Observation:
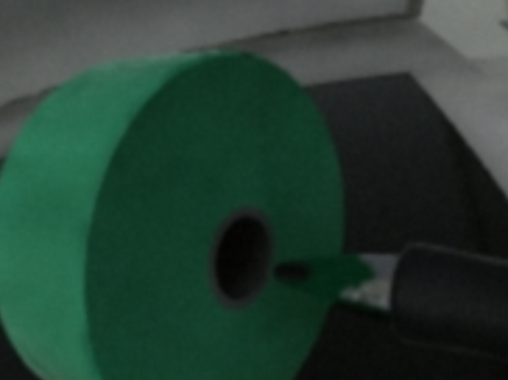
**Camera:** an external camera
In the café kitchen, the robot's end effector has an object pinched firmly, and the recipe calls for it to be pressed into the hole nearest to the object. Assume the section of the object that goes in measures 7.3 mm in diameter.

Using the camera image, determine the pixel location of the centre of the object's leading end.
(278, 271)
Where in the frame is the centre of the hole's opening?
(243, 258)
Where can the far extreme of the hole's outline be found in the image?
(267, 264)
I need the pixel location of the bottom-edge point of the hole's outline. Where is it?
(234, 300)
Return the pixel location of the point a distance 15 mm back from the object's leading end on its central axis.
(382, 287)
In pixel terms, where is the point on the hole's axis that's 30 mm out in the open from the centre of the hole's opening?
(461, 322)
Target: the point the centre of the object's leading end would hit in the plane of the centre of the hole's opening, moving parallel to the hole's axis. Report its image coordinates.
(264, 268)
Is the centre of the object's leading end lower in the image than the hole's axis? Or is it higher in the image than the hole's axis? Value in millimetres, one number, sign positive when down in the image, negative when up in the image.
1
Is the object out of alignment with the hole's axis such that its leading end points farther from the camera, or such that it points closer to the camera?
closer
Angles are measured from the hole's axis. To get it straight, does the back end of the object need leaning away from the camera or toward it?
Toward the camera
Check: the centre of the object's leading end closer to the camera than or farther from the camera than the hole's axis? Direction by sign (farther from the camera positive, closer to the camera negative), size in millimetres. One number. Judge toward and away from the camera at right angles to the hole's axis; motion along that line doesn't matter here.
5
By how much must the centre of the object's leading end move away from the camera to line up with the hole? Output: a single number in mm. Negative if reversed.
-5
